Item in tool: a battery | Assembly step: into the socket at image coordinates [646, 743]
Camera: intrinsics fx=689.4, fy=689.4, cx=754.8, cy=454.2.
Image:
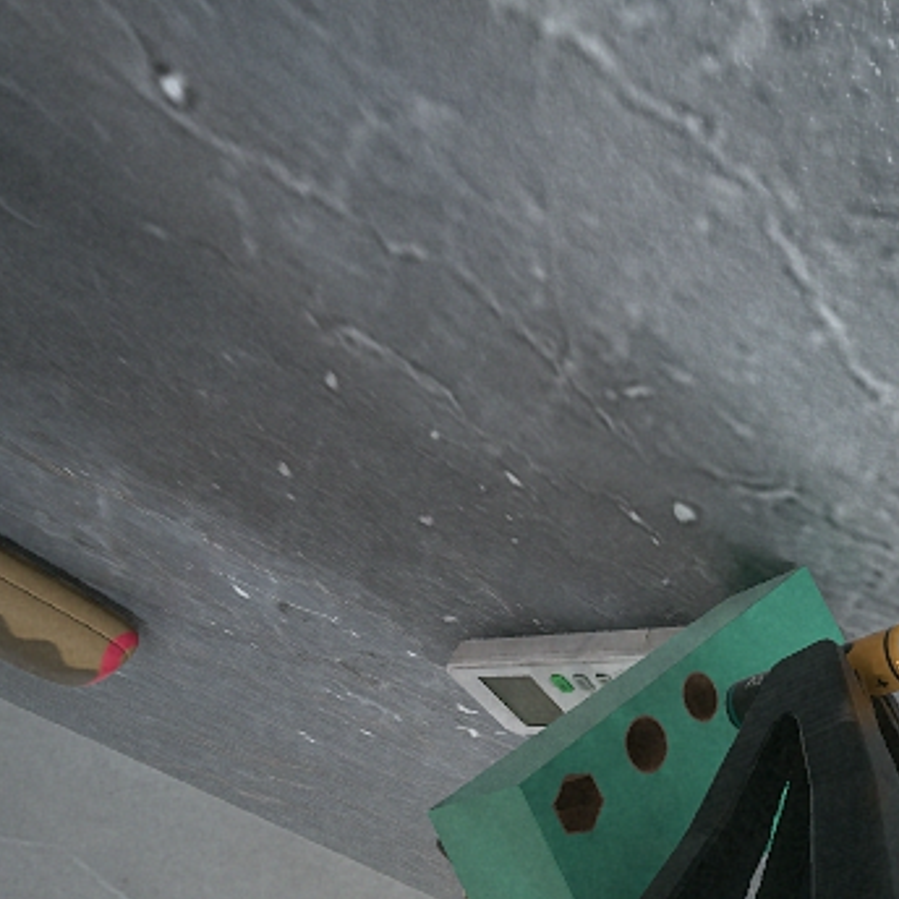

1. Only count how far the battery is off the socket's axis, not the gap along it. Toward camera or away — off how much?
7 mm away from the camera.
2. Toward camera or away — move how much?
7 mm toward the camera.
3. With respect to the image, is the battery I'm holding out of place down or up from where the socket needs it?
up
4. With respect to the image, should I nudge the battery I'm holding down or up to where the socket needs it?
down
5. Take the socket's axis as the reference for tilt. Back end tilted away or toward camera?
toward
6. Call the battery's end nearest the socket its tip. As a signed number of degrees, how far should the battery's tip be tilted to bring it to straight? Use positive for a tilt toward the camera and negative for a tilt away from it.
+4.8°
